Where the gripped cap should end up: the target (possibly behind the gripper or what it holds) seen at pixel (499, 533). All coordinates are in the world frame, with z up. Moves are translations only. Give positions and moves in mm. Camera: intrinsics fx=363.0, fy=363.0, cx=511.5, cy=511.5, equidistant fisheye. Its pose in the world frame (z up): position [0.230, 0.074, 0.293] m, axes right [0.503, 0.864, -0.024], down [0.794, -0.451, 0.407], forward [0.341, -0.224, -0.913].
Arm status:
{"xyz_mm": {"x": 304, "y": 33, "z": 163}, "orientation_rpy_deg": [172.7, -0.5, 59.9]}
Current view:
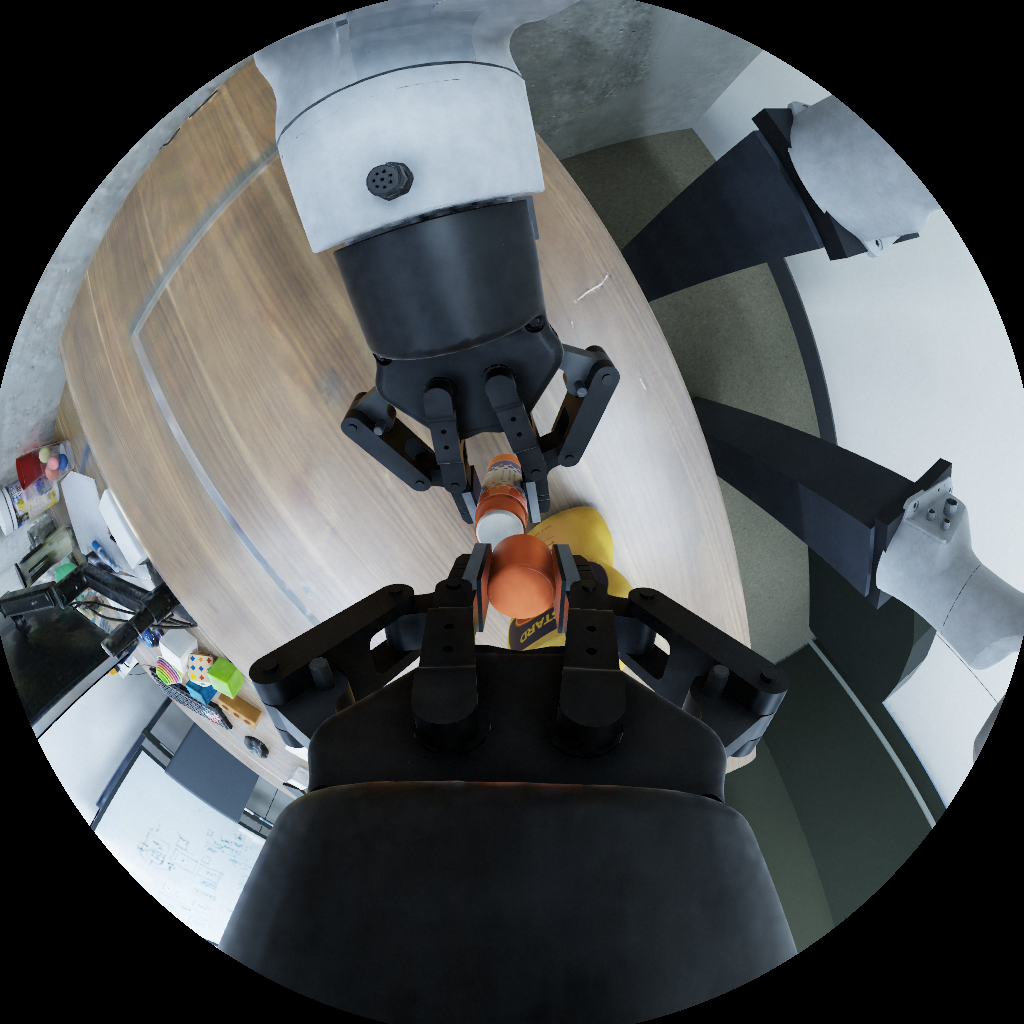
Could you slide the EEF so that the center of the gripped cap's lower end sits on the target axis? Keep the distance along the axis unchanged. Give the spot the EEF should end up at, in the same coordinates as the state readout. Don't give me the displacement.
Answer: {"x": 294, "y": 27, "z": 163}
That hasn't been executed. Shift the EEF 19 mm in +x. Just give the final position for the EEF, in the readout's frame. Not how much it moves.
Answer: {"x": 323, "y": 33, "z": 163}
